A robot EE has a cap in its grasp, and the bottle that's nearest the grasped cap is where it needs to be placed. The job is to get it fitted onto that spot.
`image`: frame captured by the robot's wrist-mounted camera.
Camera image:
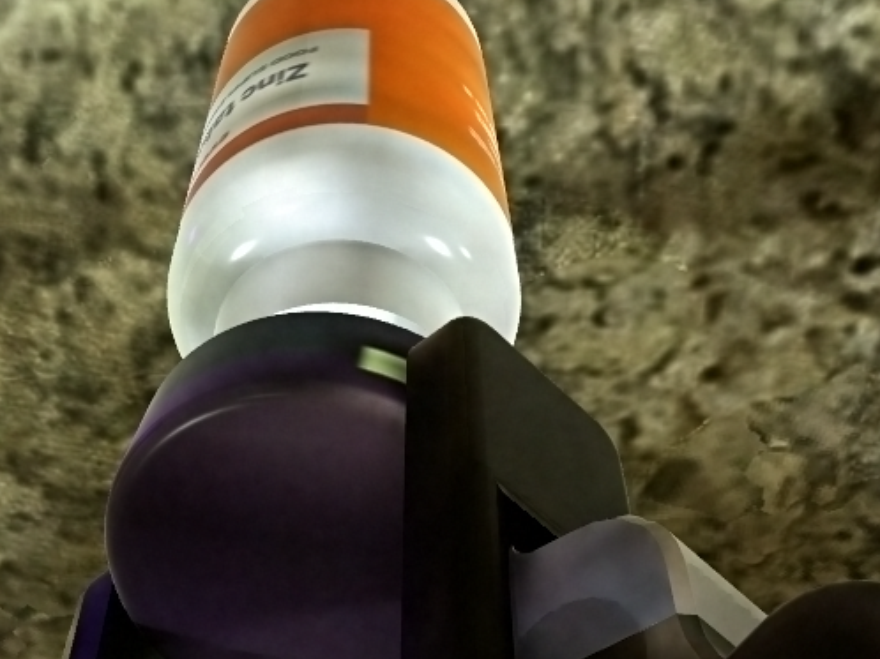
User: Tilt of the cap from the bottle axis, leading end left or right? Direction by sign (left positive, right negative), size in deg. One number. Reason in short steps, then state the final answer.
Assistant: Leading end at (333, 483)
10 mm back along its center line: (317, 549)
If it were straight, that would be at (329, 560)
The difference has a component of 12.5 px left
At about 10.87 px/mm, that's 12.5 / 10.87 = 1.1 mm
Its back end leans asin(1.1 / 10) = 6° that way, so its leading end points right
So: -6
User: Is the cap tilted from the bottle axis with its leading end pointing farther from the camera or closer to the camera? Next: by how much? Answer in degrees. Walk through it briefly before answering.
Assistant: If it were straight, the cap would be seen about 44° from end-on
It's seen about 37° from end-on
Its back end leans 44 - 37 = 7° closer to the camera, so its leading end points farther from the camera
So: 7 degrees farther
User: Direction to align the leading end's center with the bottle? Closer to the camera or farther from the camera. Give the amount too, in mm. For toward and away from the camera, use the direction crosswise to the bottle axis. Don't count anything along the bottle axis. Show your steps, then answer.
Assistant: Leading end at (333, 483), bottle at (337, 412)
Gap along the axis ≈ 29.7 mm
Pushed straight on, it lands at (341, 308)
Its miss has a component of 104.5 px closer to the camera
Scale that way ≈ 6.43 px/mm
Offset = 104.5 / 6.43 = 16.3 mm
So: 16.3 mm farther
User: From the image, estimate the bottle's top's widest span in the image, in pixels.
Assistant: 269
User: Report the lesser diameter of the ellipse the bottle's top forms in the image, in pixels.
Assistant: 206
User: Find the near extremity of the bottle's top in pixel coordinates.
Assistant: (342, 301)
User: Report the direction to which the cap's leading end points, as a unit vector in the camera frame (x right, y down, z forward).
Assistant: [0.18, -0.42, 0.89]
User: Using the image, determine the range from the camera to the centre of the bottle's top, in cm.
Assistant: 15.9 cm
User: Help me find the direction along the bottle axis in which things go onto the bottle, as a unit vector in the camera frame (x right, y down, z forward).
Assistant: [0.07, -0.53, 0.84]
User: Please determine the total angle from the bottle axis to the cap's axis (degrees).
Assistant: 10
